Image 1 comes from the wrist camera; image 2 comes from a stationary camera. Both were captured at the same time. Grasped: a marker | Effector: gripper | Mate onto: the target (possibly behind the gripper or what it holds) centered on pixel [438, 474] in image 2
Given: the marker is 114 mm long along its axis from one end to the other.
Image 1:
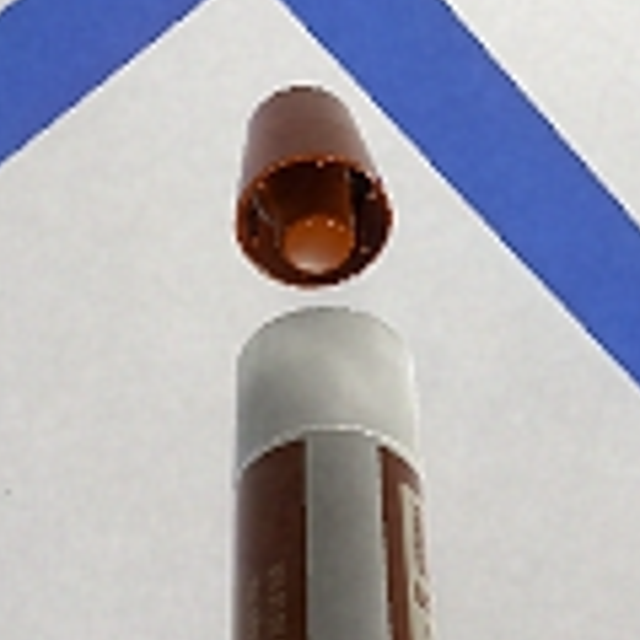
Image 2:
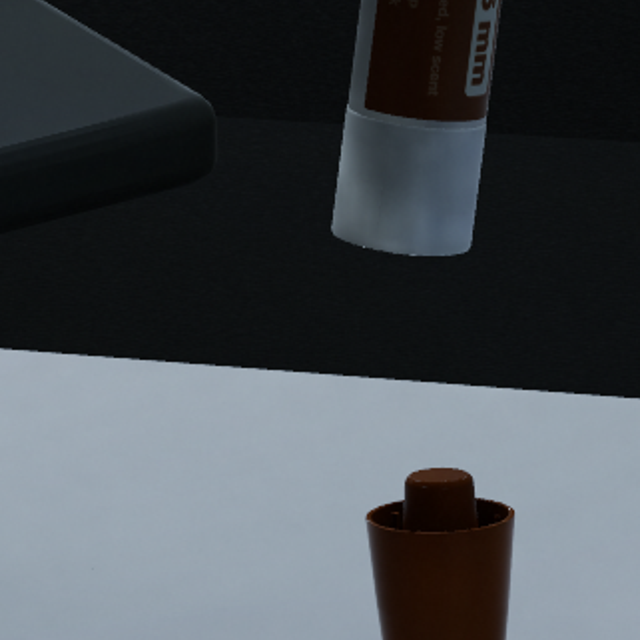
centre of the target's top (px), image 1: (317, 246)
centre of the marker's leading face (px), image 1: (324, 369)
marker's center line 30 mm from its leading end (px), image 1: (332, 606)
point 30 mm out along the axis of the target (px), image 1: (338, 399)
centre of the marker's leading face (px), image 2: (400, 240)
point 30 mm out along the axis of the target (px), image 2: (431, 244)
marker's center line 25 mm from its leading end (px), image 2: (425, 46)
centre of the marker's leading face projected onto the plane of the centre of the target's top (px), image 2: (408, 482)
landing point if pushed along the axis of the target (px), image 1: (303, 210)

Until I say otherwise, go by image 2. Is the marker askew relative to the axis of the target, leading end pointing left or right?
left

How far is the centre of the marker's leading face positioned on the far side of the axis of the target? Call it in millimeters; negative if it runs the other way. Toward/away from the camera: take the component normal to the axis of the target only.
-3

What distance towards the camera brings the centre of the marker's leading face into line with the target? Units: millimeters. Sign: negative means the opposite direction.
-3
